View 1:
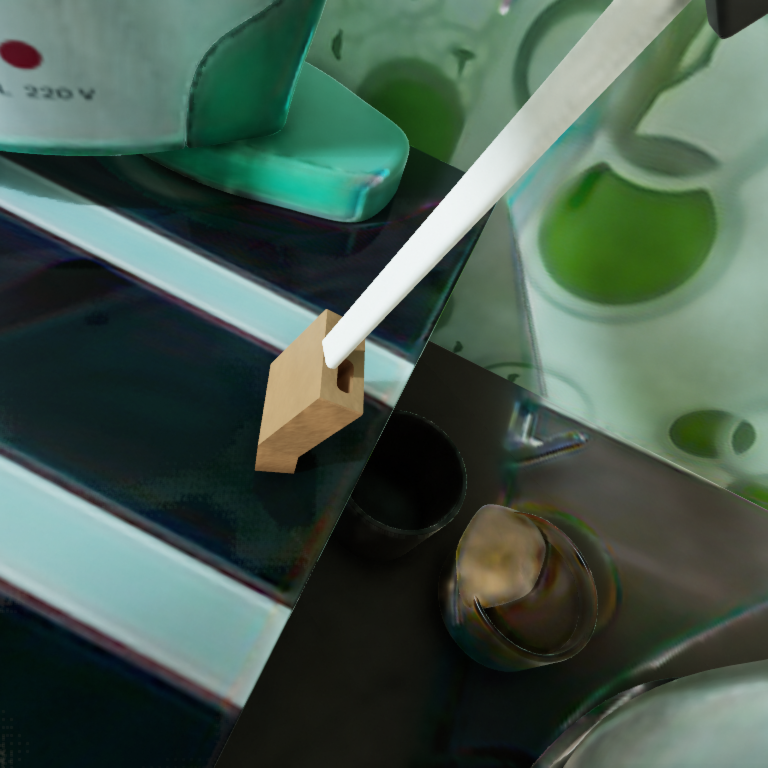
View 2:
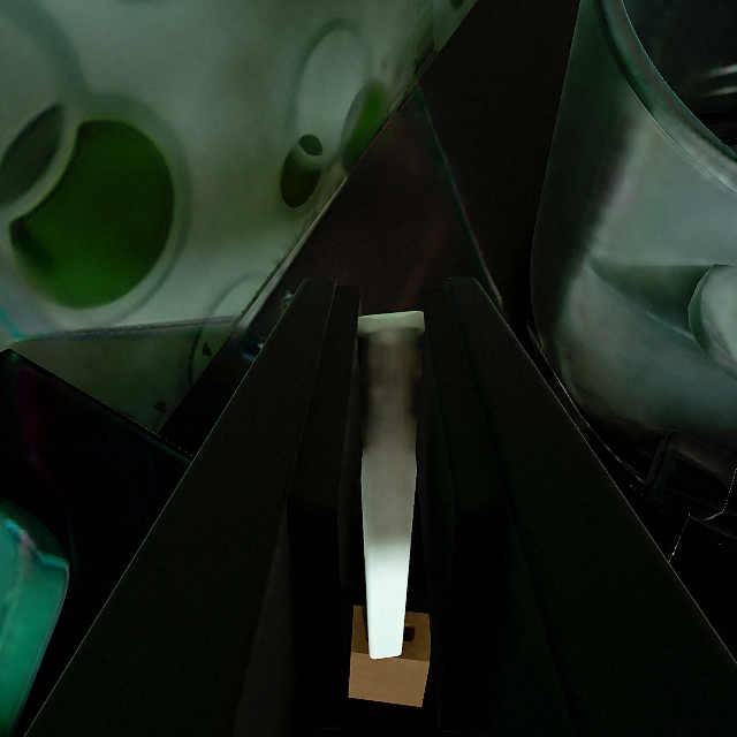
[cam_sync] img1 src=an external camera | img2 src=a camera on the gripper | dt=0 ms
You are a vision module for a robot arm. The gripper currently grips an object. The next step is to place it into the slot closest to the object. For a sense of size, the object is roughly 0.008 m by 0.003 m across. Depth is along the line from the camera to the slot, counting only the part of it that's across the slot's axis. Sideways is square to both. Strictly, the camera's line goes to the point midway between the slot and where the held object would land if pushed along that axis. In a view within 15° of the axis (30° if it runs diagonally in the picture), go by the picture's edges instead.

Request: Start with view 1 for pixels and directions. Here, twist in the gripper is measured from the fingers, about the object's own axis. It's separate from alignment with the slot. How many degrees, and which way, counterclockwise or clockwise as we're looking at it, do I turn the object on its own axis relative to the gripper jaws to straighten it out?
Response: 8 degrees clockwise
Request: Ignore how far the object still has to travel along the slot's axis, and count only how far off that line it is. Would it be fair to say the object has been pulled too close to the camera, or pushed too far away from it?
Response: pulled
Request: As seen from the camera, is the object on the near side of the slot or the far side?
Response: near
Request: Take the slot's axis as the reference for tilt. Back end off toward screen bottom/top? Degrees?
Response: Toward screen top, 5°
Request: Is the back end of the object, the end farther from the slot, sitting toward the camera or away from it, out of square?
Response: Toward the camera
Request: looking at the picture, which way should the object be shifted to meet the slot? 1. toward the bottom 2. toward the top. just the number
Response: 1
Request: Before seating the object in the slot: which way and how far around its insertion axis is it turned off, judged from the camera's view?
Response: counterclockwise 14°
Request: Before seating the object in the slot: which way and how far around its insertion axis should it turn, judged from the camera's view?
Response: clockwise 14°
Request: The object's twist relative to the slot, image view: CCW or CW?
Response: CCW
